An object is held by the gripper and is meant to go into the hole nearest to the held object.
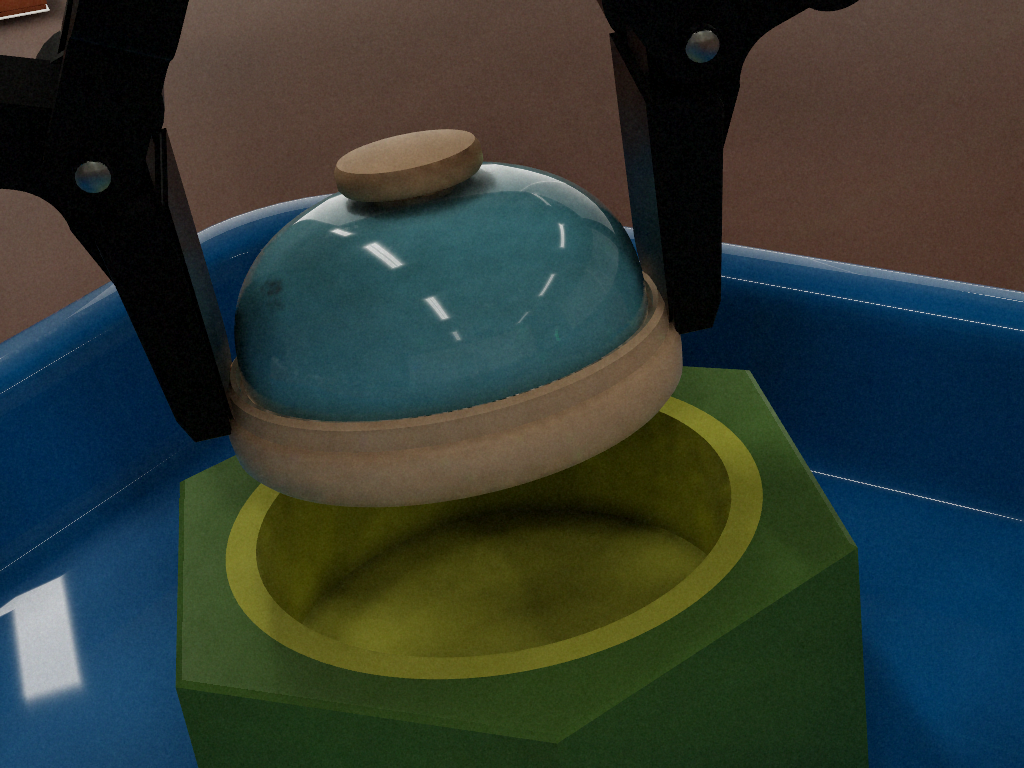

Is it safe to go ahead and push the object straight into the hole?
No. Tilt the object's rear end 2.1° right and 6.1° toward the camera, pivoting on its lower end. Move the object 2.2 mm right and 3.8 mm toward the camera. Then push it straight in.
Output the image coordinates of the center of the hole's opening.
[491, 509]
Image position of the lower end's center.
[459, 403]
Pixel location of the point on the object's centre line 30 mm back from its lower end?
[418, 210]
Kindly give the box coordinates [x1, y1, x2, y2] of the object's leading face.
[236, 316, 684, 511]
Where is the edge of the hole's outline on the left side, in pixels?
[255, 549]
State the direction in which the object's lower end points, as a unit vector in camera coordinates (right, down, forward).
[0.18, 0.91, 0.38]
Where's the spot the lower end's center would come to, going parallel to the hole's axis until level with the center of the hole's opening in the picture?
[475, 498]
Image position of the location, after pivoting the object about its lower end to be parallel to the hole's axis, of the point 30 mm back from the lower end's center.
[427, 216]
